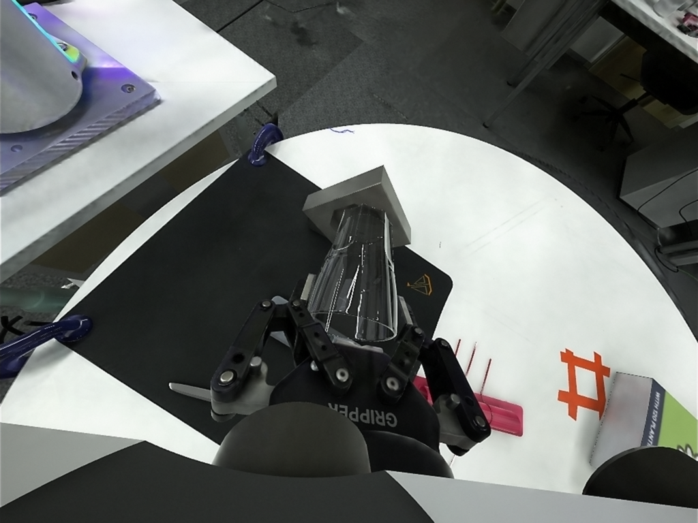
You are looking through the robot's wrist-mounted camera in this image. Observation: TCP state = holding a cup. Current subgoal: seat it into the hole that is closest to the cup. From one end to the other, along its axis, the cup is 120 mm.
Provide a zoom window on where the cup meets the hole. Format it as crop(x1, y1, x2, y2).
crop(240, 110, 460, 330)
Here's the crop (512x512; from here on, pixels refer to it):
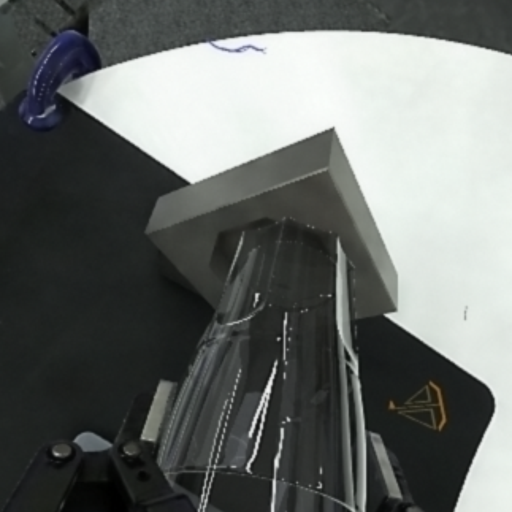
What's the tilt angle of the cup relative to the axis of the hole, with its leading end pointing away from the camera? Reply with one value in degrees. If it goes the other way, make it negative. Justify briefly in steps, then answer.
Leading end at (292, 263)
50 mm back along its center line: (278, 347)
If it were straight, that would be at (278, 348)
The difference has a component of 0.4 px closer to the camera
At about 1.24 px/mm, that's 0.4 / 1.24 = 0.3 mm
Its tail end leans asin(0.3 / 50) = 0° that way
=> 0
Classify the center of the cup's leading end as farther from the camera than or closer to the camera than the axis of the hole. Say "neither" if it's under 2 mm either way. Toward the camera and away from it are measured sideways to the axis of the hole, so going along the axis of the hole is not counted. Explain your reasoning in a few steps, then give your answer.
Leading end at (292, 263), hole at (272, 268)
Gap along the axis ≈ 0.6 mm
Pushed straight in, it lands at (292, 262)
Its miss has a component of 9.4 px closer to the camera
Scale that way ≈ 1.37 px/mm
Offset = 9.4 / 1.37 = 6.9 mm
=> Closer
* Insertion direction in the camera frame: [0.16, -0.84, 0.53]
